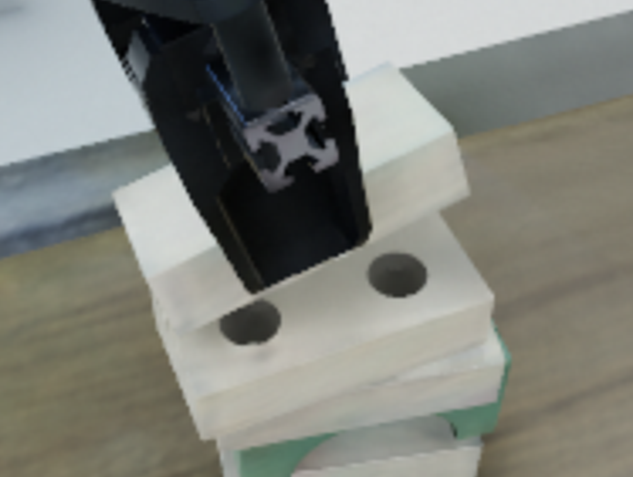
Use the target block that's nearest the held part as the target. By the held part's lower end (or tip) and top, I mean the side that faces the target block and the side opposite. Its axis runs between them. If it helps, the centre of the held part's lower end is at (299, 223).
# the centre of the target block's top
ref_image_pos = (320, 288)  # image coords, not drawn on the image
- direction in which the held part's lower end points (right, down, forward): [0.31, 0.71, 0.63]
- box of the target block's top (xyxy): [145, 192, 499, 399]

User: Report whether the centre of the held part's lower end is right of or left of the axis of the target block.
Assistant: left

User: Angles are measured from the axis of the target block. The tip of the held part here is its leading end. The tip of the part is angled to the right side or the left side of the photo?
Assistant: It is angled to the right side.

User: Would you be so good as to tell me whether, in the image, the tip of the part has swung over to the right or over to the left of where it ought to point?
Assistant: It has swung 16° over to the right.

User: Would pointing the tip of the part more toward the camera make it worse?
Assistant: Yes

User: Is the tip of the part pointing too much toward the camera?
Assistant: Yes
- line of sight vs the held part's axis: 53 degrees
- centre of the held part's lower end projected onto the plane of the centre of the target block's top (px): (300, 257)
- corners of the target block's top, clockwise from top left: (145, 278), (427, 192), (499, 298), (194, 399)

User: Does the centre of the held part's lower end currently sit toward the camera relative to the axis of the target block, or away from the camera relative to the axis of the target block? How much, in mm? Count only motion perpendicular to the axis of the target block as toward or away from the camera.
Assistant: away, 8 mm

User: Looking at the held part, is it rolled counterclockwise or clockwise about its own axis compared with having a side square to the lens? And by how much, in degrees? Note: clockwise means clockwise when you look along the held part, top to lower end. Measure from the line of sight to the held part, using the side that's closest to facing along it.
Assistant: counterclockwise, 7 degrees

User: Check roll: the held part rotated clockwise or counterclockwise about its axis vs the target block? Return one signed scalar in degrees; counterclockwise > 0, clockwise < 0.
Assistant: 0

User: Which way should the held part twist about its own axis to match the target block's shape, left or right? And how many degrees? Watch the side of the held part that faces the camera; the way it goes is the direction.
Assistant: 0 degrees
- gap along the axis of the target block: 9 mm
